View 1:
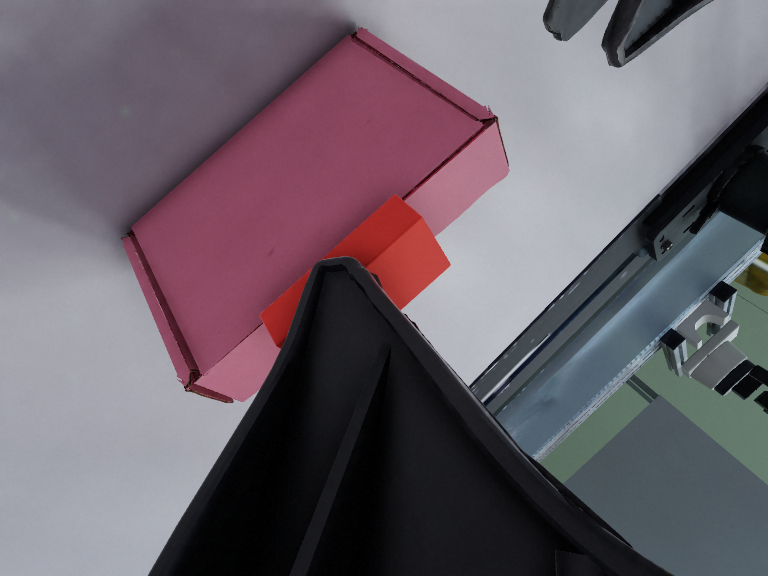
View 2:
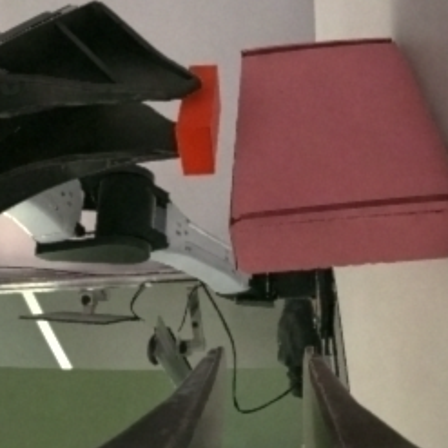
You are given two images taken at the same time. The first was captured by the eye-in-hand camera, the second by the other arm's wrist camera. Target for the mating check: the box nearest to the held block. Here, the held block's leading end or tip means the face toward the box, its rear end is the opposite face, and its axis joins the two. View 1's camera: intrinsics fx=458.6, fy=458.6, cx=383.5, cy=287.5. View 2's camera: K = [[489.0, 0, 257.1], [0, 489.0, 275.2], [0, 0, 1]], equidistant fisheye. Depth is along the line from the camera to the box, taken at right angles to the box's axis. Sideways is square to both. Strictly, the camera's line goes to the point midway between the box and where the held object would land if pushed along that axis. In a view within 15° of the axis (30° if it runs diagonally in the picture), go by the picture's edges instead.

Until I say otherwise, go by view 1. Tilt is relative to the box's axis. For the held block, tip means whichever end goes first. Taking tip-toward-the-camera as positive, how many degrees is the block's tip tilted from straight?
-3 degrees
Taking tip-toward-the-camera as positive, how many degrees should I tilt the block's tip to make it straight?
3 degrees
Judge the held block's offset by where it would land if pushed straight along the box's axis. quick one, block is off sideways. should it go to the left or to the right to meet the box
to the right
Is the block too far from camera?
No
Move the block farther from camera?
Yes
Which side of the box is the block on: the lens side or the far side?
the lens side
